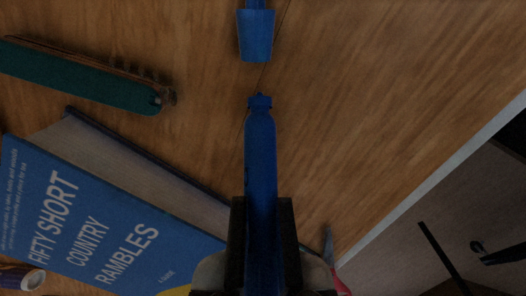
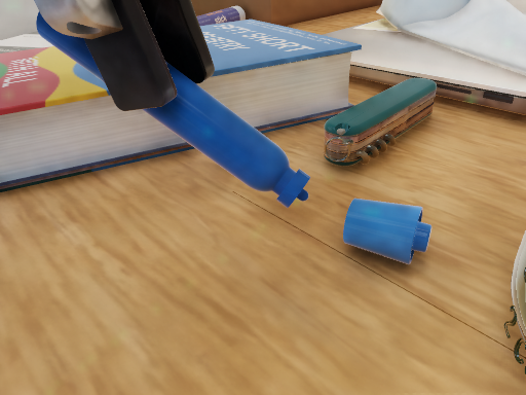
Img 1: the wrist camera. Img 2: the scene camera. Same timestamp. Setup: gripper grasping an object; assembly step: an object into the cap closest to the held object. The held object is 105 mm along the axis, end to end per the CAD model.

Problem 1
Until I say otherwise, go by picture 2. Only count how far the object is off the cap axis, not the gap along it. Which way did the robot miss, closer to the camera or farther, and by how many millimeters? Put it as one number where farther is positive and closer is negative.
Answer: -5.7 mm
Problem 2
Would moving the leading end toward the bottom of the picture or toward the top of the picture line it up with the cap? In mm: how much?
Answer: Down, 4.0 mm
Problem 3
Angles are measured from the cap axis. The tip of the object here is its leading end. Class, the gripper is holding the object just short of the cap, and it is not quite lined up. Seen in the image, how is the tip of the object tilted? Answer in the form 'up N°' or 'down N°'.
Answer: down 24°
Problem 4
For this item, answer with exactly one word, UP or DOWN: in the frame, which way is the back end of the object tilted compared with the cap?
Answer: UP
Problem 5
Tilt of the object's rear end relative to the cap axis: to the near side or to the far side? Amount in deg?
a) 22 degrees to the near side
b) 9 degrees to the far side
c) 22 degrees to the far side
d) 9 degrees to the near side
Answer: a
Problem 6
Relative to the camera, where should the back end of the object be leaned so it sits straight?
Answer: Away from the camera
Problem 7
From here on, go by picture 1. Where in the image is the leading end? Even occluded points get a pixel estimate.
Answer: [259, 91]
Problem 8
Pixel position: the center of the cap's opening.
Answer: [255, 59]
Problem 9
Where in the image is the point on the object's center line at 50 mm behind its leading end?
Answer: [260, 189]
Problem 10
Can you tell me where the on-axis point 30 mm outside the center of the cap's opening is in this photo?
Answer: [256, 115]
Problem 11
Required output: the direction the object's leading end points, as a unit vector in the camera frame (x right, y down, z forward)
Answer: [-0.01, -1.00, -0.01]
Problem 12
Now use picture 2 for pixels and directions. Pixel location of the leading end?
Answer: [307, 198]
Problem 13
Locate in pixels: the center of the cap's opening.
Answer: [350, 220]
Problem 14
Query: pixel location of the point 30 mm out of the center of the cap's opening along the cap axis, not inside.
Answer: [268, 202]
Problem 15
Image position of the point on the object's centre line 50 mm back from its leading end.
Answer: [187, 110]
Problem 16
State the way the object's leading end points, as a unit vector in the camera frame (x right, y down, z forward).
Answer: [0.80, 0.59, -0.02]
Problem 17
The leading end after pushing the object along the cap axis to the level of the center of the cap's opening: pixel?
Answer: [349, 207]
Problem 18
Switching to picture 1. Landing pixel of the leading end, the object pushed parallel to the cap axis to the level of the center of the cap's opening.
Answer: [259, 62]
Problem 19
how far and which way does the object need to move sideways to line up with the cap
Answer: 1.9 mm left
